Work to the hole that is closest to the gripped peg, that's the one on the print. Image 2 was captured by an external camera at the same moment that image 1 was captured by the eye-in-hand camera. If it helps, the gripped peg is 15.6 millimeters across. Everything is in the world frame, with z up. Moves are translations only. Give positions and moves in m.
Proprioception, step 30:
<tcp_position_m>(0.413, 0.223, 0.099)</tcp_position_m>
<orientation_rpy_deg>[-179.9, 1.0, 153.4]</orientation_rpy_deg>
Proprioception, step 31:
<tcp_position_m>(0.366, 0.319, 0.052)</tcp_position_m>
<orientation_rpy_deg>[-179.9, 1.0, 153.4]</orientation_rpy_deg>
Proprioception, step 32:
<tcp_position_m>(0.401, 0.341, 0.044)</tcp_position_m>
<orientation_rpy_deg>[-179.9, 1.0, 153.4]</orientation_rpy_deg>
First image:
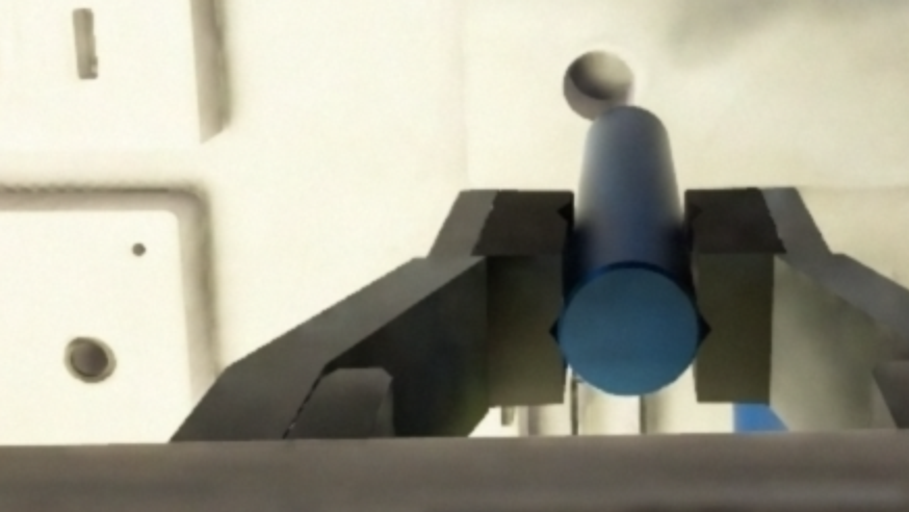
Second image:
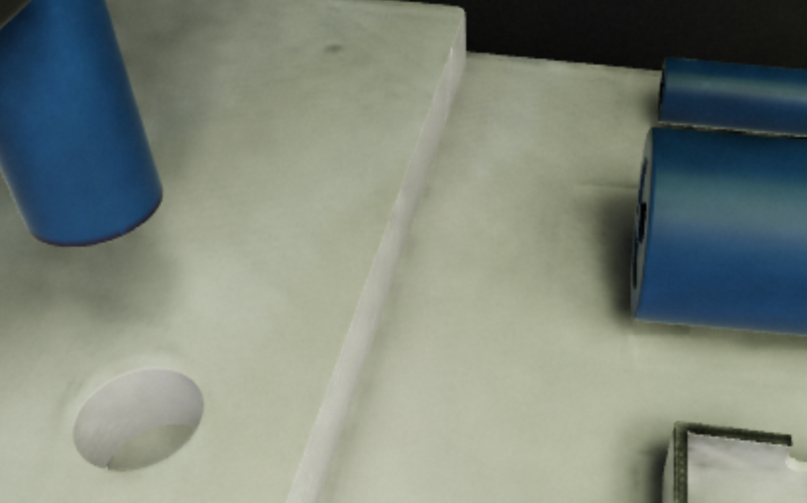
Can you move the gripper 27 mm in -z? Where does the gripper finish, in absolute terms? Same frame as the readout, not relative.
(0.401, 0.341, 0.017)

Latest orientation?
[-179.9, 1.0, 153.4]

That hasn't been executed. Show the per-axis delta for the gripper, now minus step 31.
(0.035, 0.022, -0.008)
